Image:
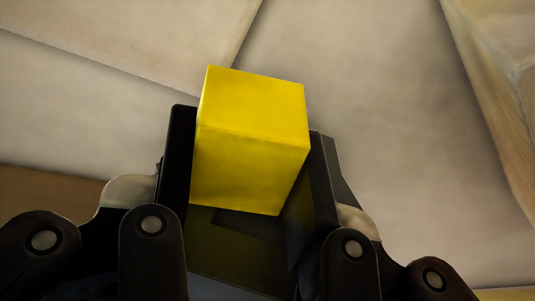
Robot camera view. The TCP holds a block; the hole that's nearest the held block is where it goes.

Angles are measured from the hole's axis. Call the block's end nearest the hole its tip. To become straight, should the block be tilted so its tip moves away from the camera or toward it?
It should be tilted so its tip moves toward the camera.

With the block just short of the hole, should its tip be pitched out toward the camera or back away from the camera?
Out toward the camera

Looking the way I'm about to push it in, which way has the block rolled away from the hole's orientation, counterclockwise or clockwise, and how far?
Counterclockwise, 12°.

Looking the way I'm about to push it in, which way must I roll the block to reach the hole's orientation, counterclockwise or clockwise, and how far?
Clockwise, 12°.

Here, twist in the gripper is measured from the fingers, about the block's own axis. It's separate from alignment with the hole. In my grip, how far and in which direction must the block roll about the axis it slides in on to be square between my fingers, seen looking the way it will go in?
3° counterclockwise

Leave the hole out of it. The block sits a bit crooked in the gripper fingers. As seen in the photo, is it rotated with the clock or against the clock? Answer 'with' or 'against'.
with

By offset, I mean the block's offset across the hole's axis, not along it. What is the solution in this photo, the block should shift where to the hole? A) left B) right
B
